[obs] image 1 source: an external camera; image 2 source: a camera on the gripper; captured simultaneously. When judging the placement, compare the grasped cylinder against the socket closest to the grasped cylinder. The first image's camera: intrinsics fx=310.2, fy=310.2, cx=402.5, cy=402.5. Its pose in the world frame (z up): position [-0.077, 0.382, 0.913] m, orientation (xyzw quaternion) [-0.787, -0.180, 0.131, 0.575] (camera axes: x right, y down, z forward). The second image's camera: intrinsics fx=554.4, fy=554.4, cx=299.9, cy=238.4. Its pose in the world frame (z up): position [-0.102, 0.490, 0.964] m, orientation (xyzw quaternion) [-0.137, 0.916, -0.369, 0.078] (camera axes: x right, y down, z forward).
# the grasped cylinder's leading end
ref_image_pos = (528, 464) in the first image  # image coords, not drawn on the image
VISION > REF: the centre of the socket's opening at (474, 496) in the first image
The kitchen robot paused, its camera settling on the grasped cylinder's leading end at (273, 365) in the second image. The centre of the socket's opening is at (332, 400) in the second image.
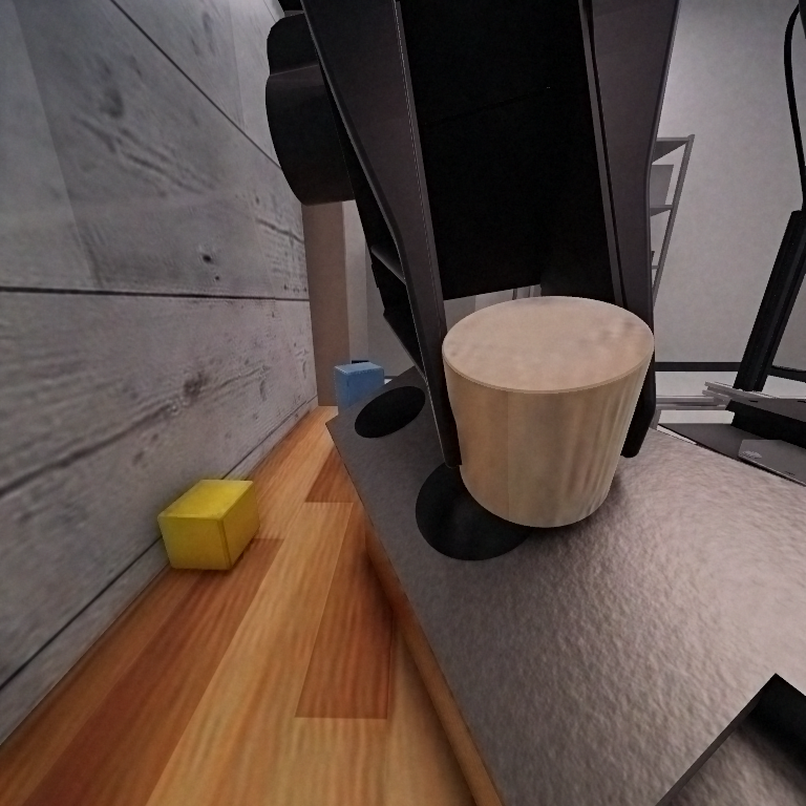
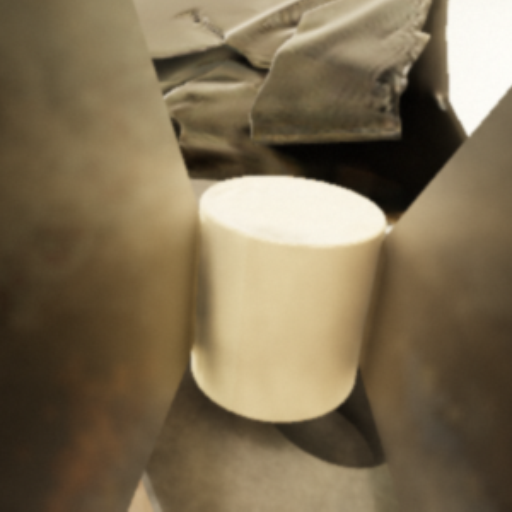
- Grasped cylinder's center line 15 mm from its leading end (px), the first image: (532, 408)
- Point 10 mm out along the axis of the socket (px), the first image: (460, 466)
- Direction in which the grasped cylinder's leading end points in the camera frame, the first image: [0.21, 0.77, 0.60]
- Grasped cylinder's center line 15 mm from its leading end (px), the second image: (283, 289)
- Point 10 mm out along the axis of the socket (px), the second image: (353, 359)
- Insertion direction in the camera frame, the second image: [-0.33, 0.84, 0.43]
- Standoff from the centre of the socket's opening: 5.1 mm
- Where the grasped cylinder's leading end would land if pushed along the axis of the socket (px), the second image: (264, 387)
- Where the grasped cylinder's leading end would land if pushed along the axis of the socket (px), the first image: (533, 480)
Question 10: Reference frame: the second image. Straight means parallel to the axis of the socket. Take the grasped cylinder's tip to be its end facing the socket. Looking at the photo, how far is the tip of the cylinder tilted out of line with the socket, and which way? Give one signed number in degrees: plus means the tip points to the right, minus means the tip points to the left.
13°
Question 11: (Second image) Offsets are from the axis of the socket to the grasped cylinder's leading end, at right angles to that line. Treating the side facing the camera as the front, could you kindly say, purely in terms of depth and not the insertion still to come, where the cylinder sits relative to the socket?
In front of it
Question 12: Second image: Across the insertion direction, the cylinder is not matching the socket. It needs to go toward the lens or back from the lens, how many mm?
Back from the lens, 5.1 mm.
